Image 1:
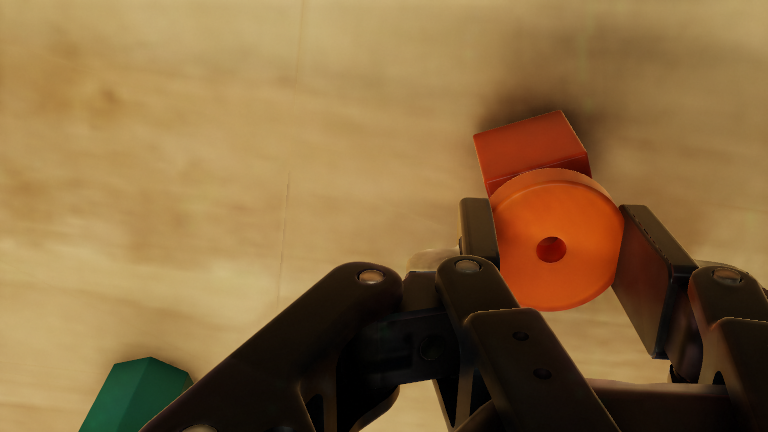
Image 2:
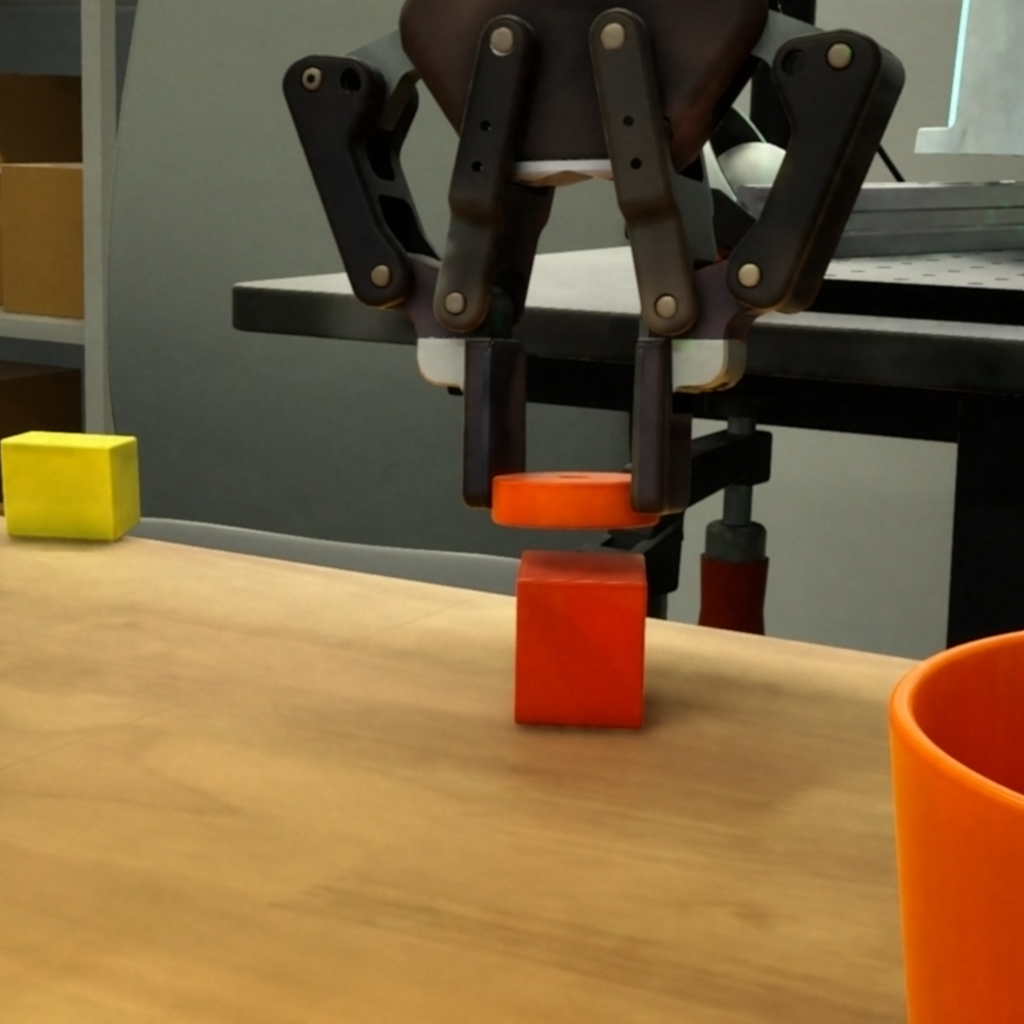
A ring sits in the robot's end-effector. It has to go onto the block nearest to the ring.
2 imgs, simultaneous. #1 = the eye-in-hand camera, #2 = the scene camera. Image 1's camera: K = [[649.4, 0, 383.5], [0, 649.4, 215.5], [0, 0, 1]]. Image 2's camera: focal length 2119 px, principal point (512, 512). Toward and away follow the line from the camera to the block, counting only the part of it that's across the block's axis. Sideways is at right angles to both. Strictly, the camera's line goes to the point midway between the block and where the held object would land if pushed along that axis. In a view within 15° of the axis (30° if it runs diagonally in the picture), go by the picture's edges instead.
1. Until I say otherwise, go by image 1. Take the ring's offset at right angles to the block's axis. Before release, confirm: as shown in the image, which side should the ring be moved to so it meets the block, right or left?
Right

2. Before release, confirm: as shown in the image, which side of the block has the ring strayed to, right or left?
Left

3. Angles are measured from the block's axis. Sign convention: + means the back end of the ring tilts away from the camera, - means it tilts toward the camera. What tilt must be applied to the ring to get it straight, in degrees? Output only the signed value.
+7

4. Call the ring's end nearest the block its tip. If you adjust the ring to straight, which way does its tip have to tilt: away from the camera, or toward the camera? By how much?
Toward the camera, 7 degrees

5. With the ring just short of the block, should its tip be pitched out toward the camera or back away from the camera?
Out toward the camera

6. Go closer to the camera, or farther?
Farther.

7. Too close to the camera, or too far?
Too close.
